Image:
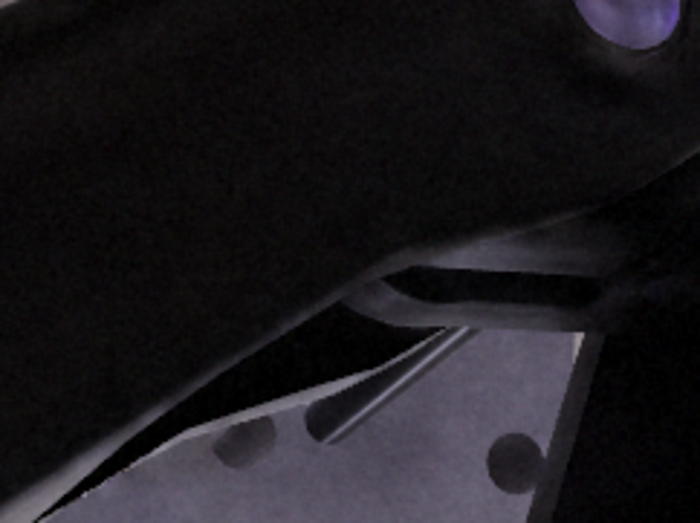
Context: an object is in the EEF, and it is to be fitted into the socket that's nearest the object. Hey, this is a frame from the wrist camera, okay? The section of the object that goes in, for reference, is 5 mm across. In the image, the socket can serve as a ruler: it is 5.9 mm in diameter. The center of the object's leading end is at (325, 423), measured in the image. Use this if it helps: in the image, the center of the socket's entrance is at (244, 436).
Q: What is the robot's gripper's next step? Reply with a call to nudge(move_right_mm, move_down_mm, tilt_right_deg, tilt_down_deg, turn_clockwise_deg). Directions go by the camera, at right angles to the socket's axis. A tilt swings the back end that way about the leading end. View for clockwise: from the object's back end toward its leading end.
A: nudge(-5.9, 0.9, -4, 4, 0)
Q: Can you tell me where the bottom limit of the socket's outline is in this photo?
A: (238, 470)
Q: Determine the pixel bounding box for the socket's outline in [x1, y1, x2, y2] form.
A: [210, 403, 277, 470]
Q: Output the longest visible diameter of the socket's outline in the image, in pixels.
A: 67 px
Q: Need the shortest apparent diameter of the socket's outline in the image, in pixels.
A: 65 px
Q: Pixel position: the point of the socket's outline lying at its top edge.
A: (249, 404)
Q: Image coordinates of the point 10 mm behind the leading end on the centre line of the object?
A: (369, 385)
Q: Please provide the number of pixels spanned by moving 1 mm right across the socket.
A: 11.2
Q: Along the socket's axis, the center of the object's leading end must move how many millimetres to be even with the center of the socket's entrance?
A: 4.6 mm
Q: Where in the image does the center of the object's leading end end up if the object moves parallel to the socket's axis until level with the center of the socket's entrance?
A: (309, 436)
